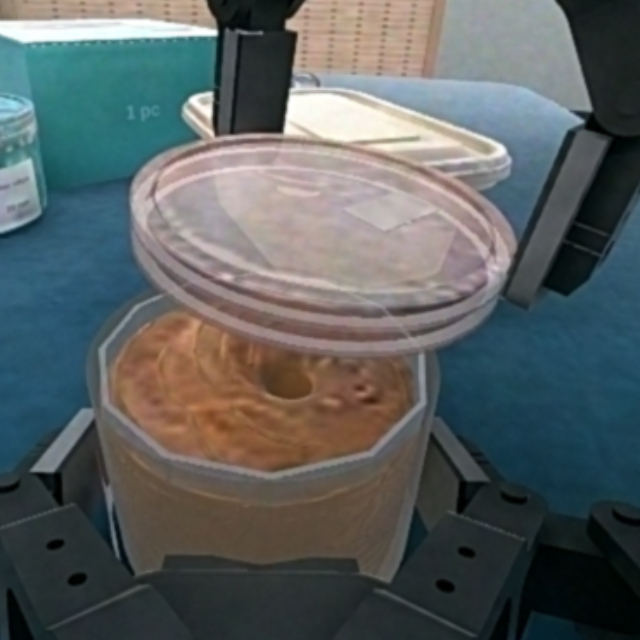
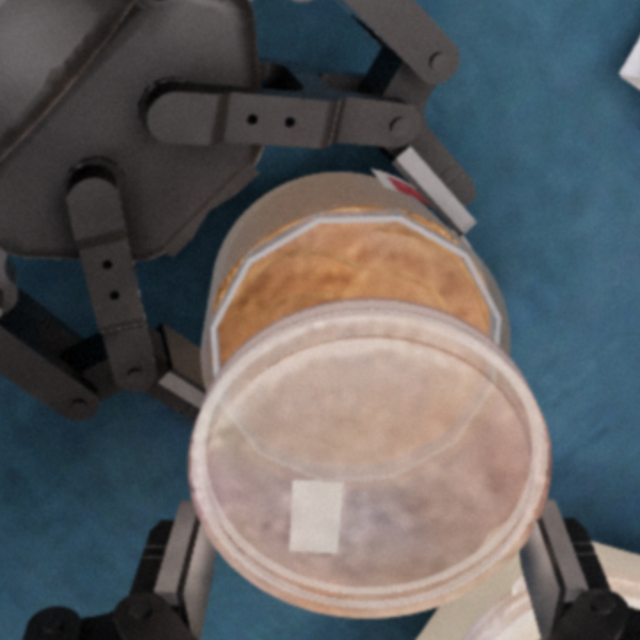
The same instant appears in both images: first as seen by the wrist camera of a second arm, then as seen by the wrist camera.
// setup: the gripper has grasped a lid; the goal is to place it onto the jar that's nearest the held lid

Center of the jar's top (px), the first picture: [263, 348]
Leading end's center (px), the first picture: [315, 240]
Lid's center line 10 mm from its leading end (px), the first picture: [322, 202]
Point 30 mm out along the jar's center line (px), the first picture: [267, 236]
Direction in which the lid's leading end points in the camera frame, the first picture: [-0.11, 0.81, 0.57]
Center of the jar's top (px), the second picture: [358, 358]
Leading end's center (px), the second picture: [369, 461]
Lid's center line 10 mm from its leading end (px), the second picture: [370, 484]
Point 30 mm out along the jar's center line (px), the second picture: [374, 412]
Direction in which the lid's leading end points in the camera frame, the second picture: [-0.06, -0.35, 0.93]
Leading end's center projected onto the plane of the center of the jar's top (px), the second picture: [358, 416]
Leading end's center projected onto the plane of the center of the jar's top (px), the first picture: [308, 321]
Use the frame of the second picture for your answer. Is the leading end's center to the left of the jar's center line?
Yes
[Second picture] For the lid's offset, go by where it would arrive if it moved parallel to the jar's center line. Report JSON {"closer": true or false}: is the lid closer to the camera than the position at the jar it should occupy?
{"closer": false}
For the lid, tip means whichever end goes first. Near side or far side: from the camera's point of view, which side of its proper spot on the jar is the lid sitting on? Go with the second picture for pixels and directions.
Far side
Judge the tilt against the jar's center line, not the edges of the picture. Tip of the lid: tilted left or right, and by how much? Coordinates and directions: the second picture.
Right by 6°
